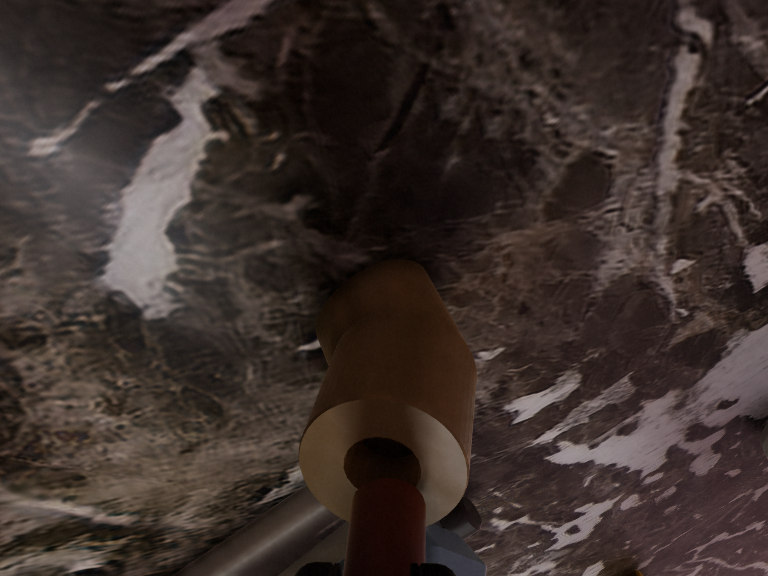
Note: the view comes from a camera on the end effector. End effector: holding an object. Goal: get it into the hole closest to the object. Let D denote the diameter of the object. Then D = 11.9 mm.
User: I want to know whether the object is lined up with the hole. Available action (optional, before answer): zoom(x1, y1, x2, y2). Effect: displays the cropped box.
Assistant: zoom(310, 366, 520, 576)
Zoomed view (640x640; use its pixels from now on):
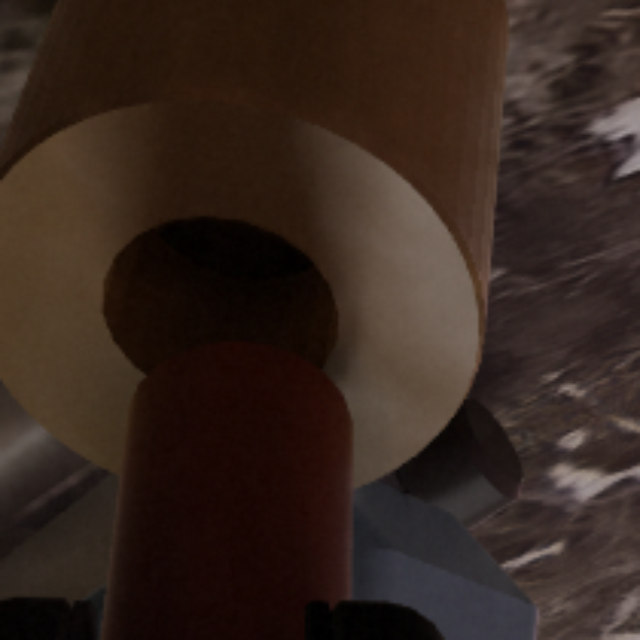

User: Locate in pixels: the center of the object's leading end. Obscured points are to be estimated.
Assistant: [240, 411]

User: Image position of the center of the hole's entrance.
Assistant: [219, 312]

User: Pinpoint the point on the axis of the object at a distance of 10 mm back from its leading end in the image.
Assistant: [231, 555]

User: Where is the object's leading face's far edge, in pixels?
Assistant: [222, 491]

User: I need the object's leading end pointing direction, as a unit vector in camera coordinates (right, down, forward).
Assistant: [0.05, -0.48, 0.88]

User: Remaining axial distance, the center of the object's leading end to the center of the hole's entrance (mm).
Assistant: 3 mm

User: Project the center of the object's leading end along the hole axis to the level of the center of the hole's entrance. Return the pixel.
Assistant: [247, 376]

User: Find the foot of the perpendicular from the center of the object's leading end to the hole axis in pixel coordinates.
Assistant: [211, 346]

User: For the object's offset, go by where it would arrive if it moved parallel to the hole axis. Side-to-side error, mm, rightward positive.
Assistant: 2 mm

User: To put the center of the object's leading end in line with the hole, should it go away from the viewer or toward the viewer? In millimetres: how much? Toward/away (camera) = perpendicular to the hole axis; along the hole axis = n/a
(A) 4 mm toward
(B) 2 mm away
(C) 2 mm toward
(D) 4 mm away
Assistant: A

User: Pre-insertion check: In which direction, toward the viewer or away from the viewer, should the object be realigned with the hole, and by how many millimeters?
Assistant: Toward the viewer, 4 mm
